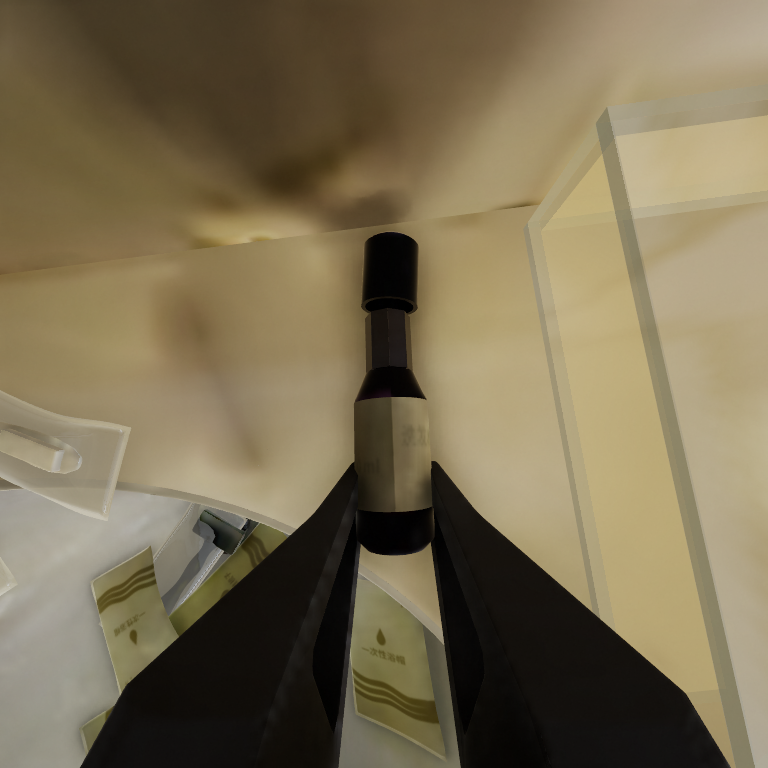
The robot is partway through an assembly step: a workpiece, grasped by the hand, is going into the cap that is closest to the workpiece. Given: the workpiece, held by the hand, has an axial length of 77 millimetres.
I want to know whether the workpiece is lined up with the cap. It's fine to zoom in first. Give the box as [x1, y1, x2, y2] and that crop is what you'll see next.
[290, 230, 510, 450]
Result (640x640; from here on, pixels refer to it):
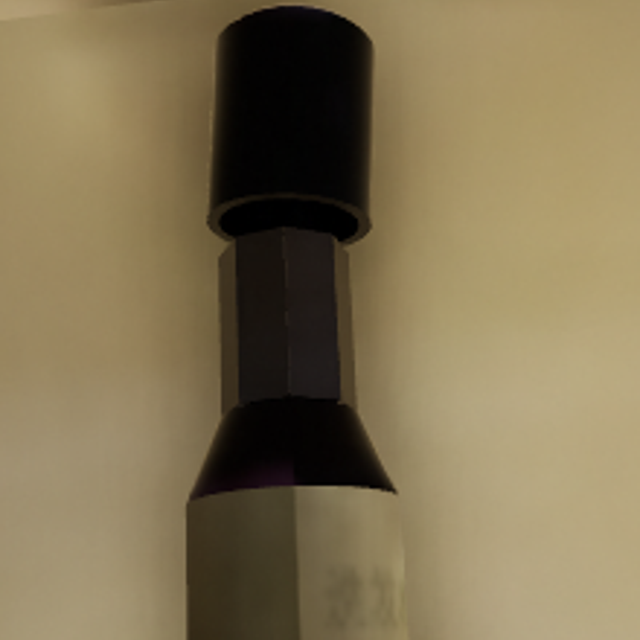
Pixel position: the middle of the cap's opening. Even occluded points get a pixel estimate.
(288, 225)
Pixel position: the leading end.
(283, 256)
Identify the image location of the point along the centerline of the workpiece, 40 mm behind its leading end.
(295, 572)
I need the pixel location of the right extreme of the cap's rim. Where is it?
(359, 227)
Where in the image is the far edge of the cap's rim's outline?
(287, 249)
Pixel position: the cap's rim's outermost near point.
(289, 198)
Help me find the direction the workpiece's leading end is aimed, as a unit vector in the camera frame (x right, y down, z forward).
[-0.03, -0.98, 0.22]
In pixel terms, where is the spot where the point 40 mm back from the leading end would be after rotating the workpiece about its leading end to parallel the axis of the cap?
(273, 573)
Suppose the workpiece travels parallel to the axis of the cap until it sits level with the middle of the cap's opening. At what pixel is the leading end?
(284, 224)
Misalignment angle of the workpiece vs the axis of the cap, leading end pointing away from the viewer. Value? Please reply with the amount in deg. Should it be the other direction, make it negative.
6
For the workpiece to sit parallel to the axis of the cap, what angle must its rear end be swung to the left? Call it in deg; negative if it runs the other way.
4
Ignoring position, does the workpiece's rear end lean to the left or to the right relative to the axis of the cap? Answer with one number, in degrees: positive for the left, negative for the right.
-4
